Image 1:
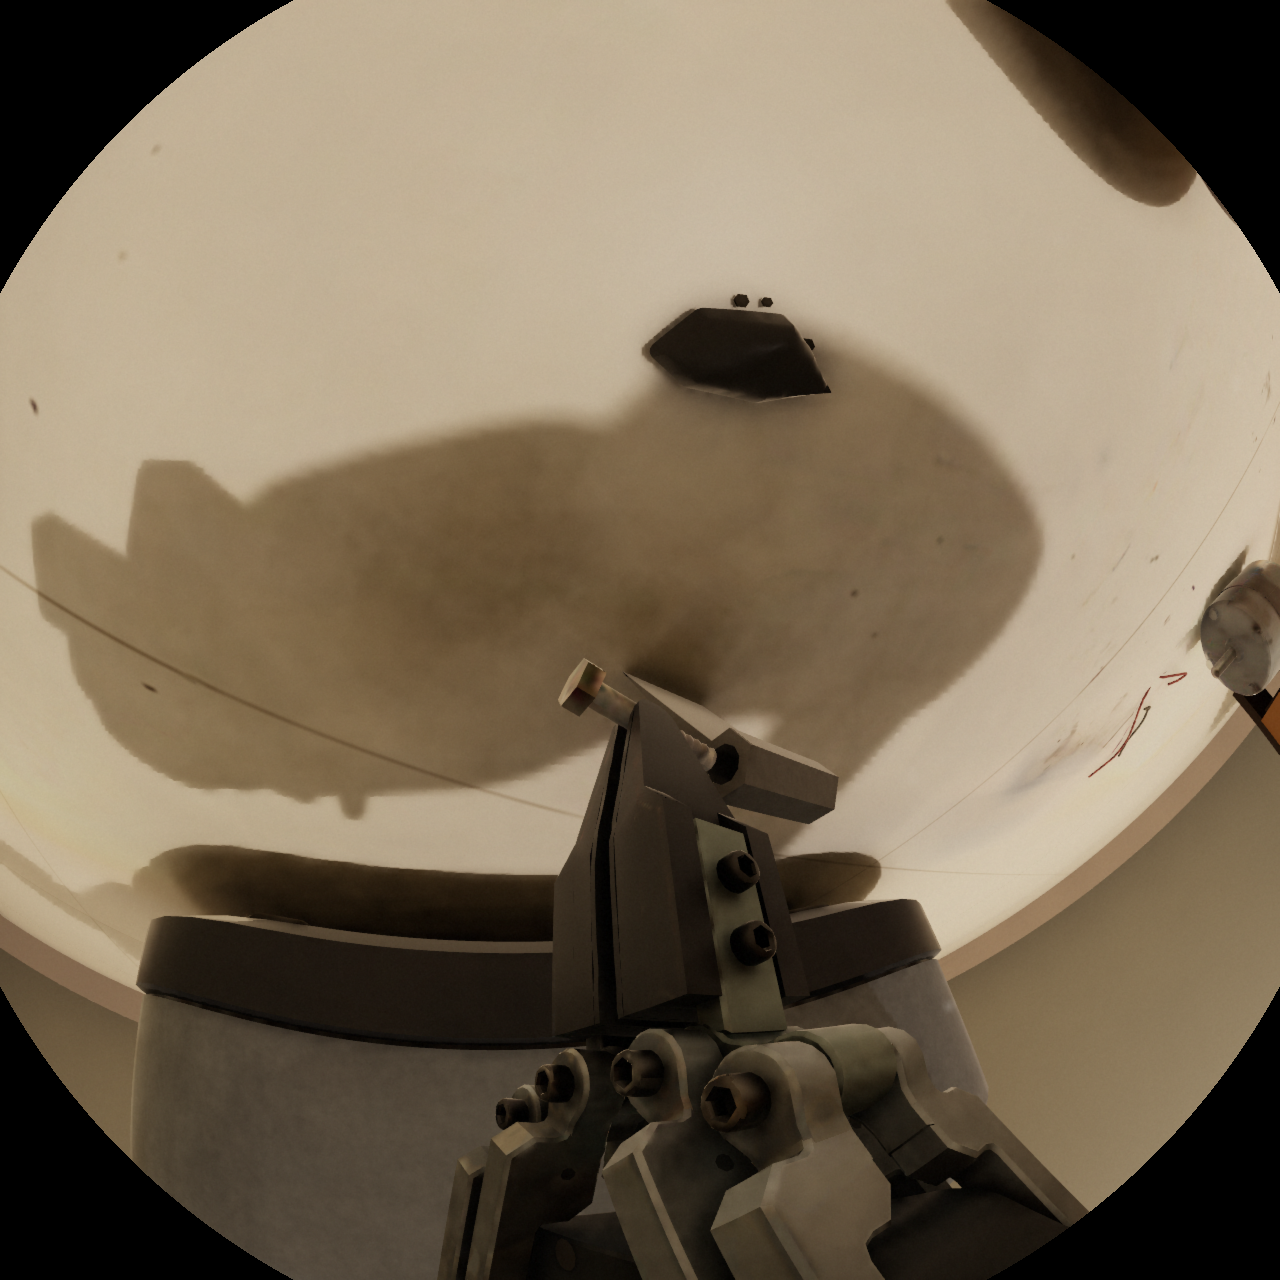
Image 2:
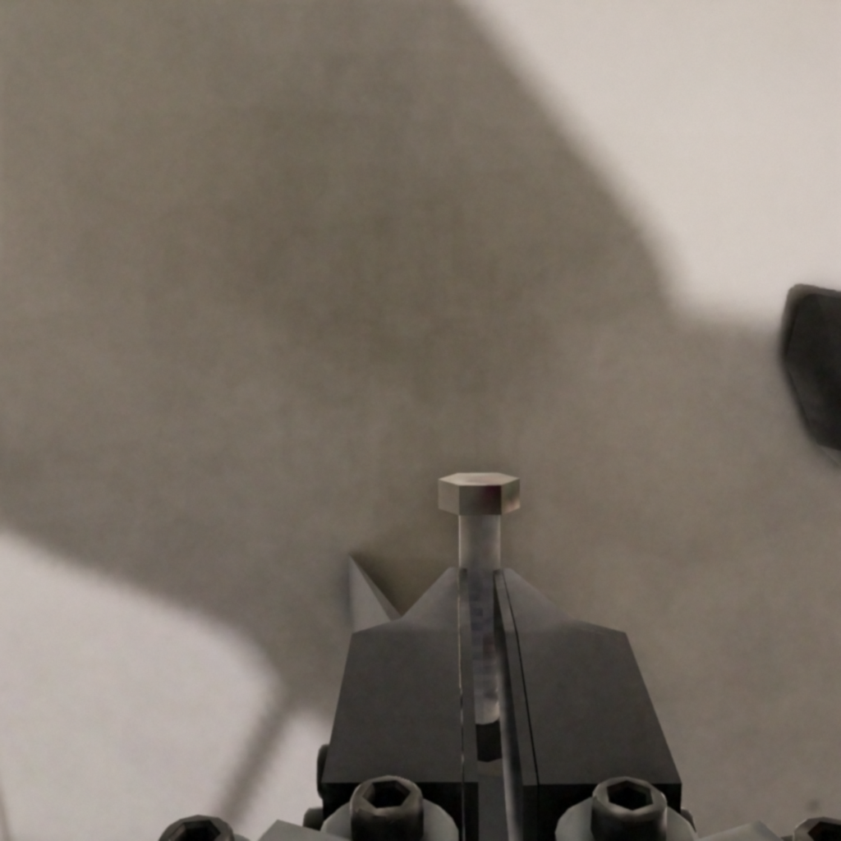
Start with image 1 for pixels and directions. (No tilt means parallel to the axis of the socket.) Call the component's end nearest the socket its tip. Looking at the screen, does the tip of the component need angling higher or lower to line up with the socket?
Higher
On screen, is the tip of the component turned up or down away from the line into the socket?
down
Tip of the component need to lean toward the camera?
No
